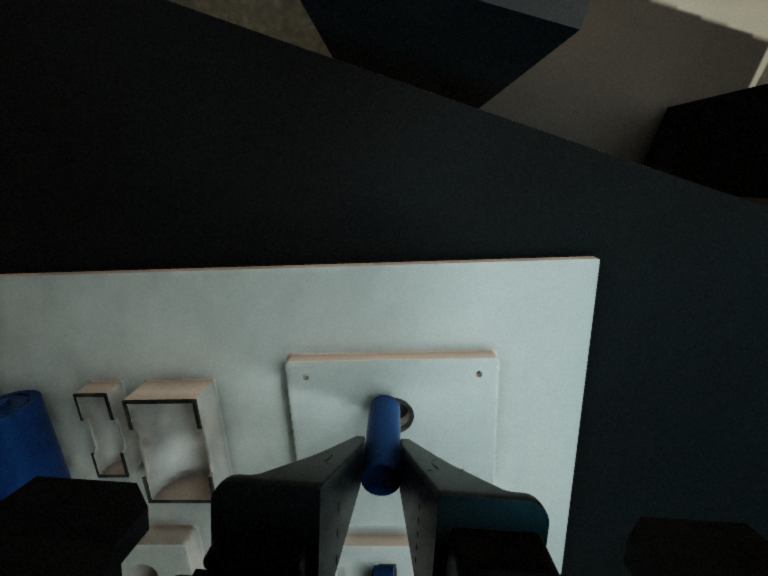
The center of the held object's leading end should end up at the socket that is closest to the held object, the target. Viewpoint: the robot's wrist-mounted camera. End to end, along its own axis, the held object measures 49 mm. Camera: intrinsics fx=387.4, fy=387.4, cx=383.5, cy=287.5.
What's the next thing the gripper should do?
Shift the held object 4.8 mm to the right and 8.2 mm away from the viewer. Then push it straight in.
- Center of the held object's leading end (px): [384, 407]
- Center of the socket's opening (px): [393, 415]
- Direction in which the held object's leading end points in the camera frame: [0.03, -0.29, 0.96]
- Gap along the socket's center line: 5.3 mm
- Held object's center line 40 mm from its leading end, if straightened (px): [381, 463]
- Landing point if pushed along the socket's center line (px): [384, 401]
